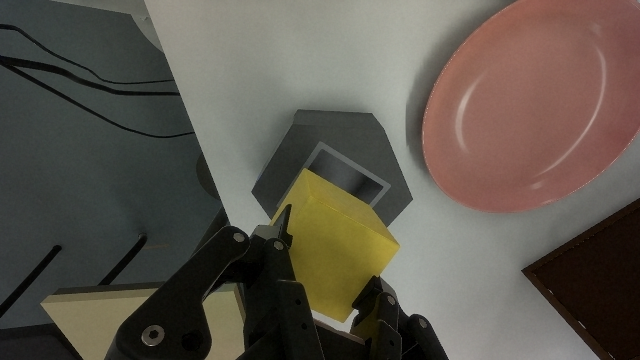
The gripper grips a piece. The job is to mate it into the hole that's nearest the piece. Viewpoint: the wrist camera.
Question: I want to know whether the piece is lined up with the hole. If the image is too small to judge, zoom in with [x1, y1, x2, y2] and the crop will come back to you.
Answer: [170, 40, 430, 300]
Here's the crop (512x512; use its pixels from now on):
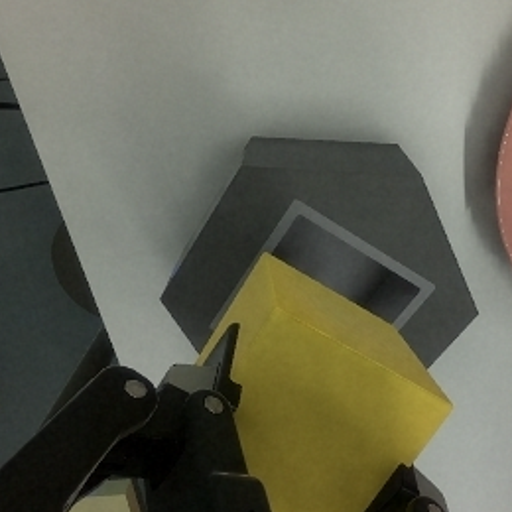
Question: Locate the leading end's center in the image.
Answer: (290, 352)
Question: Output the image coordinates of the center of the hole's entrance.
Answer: (320, 307)
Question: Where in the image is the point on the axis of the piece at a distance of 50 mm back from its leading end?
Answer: (306, 421)
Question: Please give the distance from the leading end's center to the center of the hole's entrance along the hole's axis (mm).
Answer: 36 mm
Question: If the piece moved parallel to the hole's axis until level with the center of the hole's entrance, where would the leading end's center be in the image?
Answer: (291, 306)
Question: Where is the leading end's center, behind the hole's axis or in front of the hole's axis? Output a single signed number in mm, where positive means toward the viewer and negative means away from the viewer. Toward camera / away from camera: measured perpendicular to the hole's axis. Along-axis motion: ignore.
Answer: 1
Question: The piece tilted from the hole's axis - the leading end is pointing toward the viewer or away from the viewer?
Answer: Away
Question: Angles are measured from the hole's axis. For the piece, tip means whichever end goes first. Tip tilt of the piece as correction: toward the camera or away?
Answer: As correction, the tip should be tilted 10° toward the camera.
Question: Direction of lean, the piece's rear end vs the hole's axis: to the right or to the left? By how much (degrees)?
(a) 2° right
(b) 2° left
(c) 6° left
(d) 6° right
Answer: d
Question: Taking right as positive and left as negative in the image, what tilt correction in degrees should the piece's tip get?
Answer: 6°
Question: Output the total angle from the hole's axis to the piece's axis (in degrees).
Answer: 12°
